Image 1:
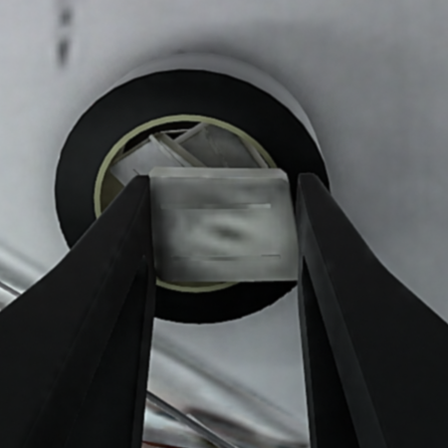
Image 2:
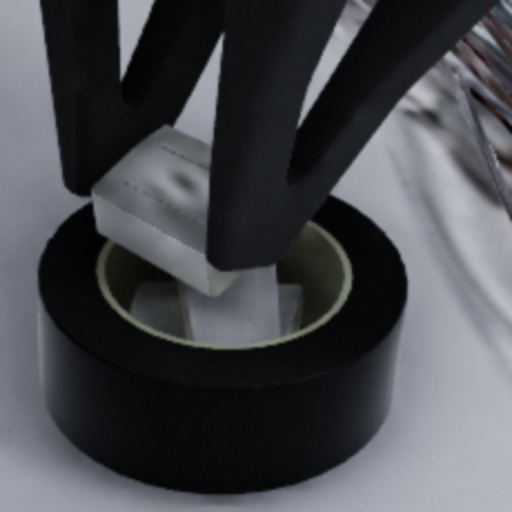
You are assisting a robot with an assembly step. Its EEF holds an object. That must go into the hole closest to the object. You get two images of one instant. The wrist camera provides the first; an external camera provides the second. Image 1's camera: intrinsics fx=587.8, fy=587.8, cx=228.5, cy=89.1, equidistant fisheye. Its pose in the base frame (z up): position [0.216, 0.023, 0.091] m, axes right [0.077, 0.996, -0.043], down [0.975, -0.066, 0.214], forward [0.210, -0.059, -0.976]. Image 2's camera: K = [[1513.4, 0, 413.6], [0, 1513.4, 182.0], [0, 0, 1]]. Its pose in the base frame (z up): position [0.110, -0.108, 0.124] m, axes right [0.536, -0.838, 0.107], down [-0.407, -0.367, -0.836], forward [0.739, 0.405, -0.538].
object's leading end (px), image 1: [226, 217]
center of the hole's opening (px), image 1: [189, 209]
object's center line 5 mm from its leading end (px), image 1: [225, 224]
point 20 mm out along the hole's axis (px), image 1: [176, 256]
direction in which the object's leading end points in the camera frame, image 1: [0.03, -0.07, 1.00]
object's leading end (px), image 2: [189, 228]
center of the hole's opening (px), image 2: [226, 268]
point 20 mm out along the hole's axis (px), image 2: [231, 159]
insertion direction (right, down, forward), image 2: [-0.11, 0.84, 0.54]
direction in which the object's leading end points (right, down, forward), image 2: [-0.01, 0.78, 0.63]
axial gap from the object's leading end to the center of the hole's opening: 4 mm
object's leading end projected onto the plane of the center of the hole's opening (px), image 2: [188, 248]
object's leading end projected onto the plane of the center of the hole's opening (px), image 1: [227, 209]
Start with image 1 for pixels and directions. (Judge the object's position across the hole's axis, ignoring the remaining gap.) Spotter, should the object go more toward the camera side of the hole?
No
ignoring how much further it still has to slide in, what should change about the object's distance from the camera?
make it farther
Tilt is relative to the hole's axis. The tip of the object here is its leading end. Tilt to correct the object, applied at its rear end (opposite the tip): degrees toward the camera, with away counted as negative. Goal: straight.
-8°
